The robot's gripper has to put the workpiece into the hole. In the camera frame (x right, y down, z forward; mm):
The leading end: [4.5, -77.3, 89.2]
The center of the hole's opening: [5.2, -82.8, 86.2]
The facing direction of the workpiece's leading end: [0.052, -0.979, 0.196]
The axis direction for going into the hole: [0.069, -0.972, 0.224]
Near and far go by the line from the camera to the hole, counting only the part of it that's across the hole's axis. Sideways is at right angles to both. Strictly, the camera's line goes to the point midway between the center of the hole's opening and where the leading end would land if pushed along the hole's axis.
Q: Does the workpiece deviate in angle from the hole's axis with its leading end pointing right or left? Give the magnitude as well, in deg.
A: left, 1 degree

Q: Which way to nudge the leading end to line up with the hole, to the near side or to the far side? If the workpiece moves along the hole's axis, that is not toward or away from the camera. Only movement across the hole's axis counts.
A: near side

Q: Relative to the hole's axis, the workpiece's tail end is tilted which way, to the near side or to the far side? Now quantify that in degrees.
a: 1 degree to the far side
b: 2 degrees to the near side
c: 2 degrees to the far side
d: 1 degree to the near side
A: c
